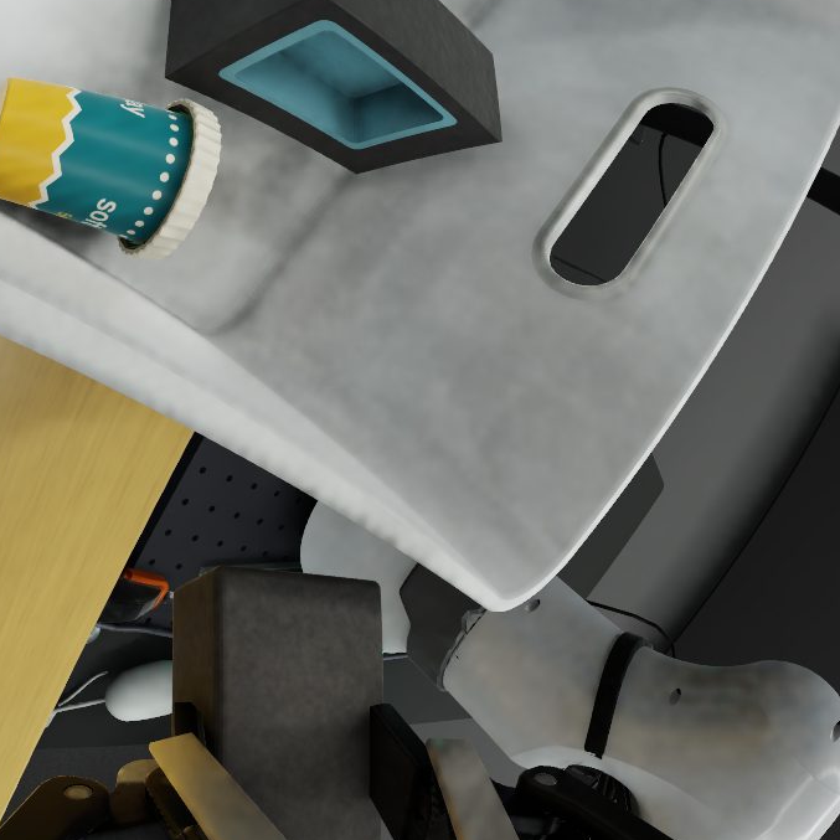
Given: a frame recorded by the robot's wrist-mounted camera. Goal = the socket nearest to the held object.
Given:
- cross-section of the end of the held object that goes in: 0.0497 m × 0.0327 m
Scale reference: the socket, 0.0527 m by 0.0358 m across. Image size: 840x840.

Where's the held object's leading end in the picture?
[276, 583]
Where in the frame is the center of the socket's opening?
[343, 93]
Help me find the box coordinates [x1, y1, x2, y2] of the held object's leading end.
[171, 562, 383, 598]
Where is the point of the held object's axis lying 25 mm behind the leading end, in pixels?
[278, 674]
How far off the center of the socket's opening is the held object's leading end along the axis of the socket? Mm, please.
143 mm
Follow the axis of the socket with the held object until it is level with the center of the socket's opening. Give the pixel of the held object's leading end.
[301, 102]
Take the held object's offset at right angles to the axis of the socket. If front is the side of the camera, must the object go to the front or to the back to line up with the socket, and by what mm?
To the front, 6 mm.
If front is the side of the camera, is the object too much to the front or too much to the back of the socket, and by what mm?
Too much to the back, 6 mm.
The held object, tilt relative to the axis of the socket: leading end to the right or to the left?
Left
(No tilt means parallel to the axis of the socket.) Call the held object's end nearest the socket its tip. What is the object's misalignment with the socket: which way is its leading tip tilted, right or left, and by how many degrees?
Left, 7.6 degrees
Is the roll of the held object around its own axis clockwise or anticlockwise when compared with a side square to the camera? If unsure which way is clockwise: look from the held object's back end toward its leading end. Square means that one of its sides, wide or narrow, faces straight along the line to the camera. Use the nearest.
Clockwise
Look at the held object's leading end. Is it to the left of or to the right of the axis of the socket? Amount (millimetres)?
12 mm left
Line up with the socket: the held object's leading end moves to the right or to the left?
Right
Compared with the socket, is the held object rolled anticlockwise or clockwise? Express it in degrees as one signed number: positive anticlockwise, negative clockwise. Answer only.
17.4
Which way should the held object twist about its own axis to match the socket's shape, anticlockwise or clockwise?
Clockwise
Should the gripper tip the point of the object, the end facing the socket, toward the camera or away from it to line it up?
Toward the camera
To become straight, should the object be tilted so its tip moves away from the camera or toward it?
It should be tilted so its tip moves toward the camera.
